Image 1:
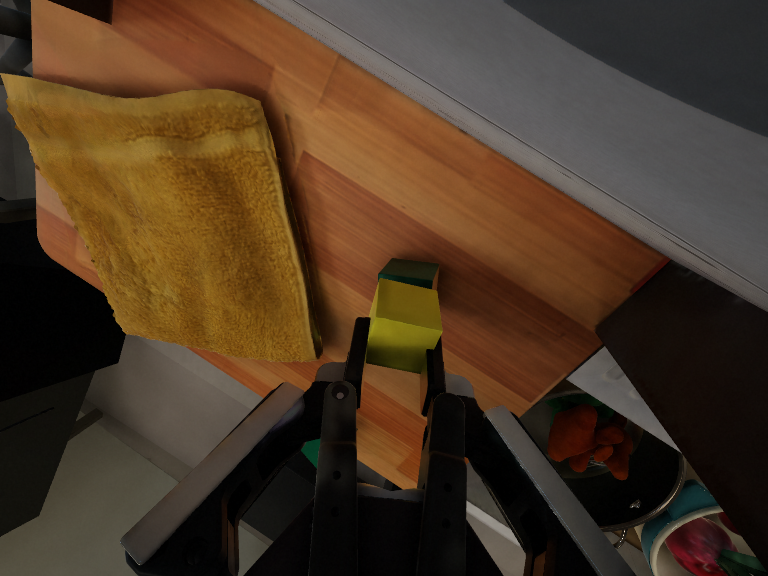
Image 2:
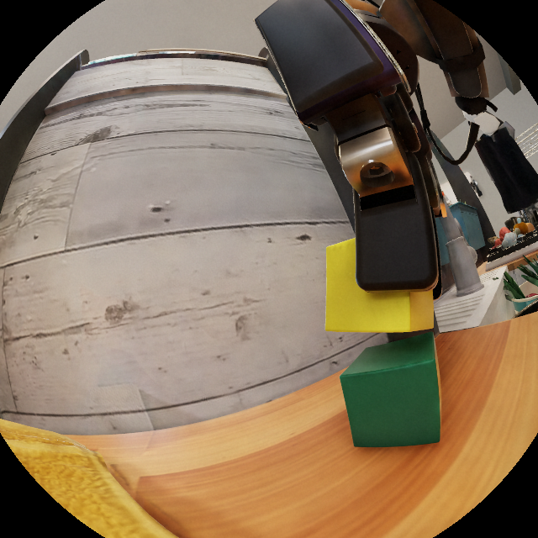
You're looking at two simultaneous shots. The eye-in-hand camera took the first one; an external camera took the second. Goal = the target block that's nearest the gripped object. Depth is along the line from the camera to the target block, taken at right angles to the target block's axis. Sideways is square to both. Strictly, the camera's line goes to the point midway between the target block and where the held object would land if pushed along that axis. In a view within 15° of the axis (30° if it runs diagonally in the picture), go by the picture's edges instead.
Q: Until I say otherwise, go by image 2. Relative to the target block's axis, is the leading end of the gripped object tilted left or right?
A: Left

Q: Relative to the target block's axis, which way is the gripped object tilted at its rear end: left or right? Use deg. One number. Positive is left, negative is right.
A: -15
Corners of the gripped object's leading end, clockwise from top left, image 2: (323,331), (368,330), (434,328), (409,332)

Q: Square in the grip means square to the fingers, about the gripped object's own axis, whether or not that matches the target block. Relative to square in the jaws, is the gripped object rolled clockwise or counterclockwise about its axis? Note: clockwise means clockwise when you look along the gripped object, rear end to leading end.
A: Clockwise
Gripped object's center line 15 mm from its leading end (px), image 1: (400,326)
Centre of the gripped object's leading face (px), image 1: (401,306)

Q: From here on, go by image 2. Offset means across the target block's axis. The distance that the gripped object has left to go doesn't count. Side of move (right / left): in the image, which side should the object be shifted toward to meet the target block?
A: Right
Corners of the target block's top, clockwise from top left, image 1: (377,273), (433,280), (427,331), (375,322)
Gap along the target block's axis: 7.9 mm
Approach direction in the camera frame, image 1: [0.27, -0.37, 0.89]
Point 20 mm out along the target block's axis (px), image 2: (378,295)
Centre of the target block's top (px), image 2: (392,352)
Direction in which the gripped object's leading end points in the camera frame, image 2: [-0.06, 0.97, -0.25]
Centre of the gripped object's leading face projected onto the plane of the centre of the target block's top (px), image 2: (388,352)
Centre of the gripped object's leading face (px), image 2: (383,331)

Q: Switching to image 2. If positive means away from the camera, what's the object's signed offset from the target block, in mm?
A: +1.0 mm

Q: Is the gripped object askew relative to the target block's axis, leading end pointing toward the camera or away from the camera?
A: Toward

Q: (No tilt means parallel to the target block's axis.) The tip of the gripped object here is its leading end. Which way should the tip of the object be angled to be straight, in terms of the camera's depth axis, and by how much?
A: Away from the camera, 10°
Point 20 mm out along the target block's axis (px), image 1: (393,319)
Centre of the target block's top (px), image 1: (403,302)

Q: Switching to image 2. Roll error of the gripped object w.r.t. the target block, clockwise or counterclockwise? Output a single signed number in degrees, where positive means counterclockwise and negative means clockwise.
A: -13

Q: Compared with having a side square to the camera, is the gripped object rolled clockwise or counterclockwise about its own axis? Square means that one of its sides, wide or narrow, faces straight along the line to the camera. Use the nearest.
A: Clockwise
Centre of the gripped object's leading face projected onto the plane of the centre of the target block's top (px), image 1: (404,300)
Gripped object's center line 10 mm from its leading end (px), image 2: (383,301)
